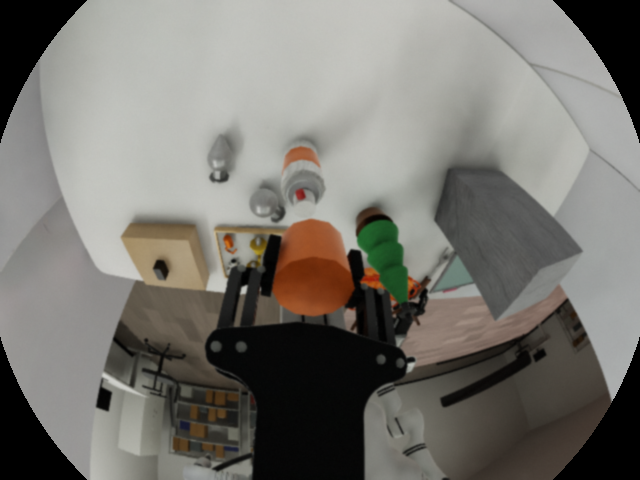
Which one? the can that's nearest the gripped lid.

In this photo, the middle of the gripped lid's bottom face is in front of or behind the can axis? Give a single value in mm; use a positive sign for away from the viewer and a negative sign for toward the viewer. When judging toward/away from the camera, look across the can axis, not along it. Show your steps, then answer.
Leading end at [311, 247], can at [304, 209]
Gap along the axis ≈ 50.2 mm
Pushed straight on, it lands at [307, 205]
Its miss has a component of 3.9 px toward the viewer
Scale that way ≈ 0.99 px/mm
Offset = 3.9 / 0.99 = 3.9 mm
So: -3.9

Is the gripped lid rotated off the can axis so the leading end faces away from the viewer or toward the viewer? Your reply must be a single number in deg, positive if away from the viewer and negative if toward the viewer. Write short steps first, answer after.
If it were straight, the gripped lid would be seen about 44° from end-on
It's seen about 34° from end-on
Its rear end leans 44 - 34 = 10° toward the viewer, so its leading end points away from the viewer
So: +10

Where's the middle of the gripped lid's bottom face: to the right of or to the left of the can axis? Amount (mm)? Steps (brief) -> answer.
Leading end at [311, 247], can at [304, 209]
Gap along the axis ≈ 50.2 mm
Pushed straight on, it lands at [307, 205]
Its miss has a component of 2.8 px to the right
Scale that way ≈ 1.2 px/mm
Offset = 2.8 / 1.2 = 2.3 mm
So: 2.3 mm right

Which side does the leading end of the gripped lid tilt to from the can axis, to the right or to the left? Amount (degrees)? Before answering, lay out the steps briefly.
Leading end at [311, 247]
30 mm back along its center line: [312, 277]
If it were straight, that would be at [315, 284]
The difference has a component of 1.9 px to the left
At about 1.78 px/mm, that's 1.9 / 1.78 = 1.1 mm
Its rear end leans asin(1.1 / 30) = 2° that way, so its leading end points to the right
So: 2 degrees right
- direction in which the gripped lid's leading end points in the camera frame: [-0.05, -0.52, 0.85]
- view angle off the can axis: 35 degrees
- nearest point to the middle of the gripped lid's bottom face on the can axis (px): [308, 252]
